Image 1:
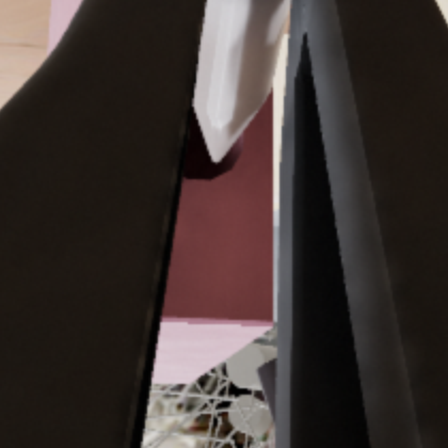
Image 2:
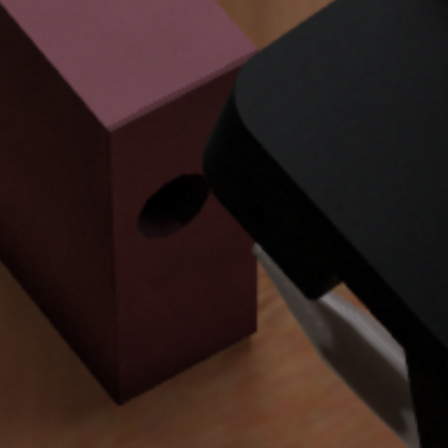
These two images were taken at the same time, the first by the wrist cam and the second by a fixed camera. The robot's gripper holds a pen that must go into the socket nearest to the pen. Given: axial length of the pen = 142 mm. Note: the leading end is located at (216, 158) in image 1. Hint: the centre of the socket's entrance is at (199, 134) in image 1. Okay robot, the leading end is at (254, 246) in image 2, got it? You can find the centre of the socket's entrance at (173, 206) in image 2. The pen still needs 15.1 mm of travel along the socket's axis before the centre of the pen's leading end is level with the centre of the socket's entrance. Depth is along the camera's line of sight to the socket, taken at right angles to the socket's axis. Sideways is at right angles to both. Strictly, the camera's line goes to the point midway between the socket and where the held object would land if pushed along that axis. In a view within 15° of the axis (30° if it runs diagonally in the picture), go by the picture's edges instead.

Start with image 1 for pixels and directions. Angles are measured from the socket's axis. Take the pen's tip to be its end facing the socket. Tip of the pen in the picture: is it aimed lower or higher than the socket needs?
lower

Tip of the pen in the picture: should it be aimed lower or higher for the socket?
higher

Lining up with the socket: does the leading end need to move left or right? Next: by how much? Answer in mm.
1.5 mm right

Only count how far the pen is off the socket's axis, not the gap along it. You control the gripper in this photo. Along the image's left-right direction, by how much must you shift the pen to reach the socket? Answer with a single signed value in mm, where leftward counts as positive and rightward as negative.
-1.5 mm

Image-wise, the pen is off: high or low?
Low

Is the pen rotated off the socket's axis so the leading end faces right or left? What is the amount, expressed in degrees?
9° right
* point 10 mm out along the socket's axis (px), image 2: (219, 260)
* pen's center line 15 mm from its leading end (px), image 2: (341, 333)
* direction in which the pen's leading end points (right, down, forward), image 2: [-0.67, -0.68, 0.30]
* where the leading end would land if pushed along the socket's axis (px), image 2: (183, 163)
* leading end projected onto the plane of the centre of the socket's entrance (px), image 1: (183, 196)

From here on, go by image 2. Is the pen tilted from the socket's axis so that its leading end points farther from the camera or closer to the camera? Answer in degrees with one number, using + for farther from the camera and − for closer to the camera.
-13
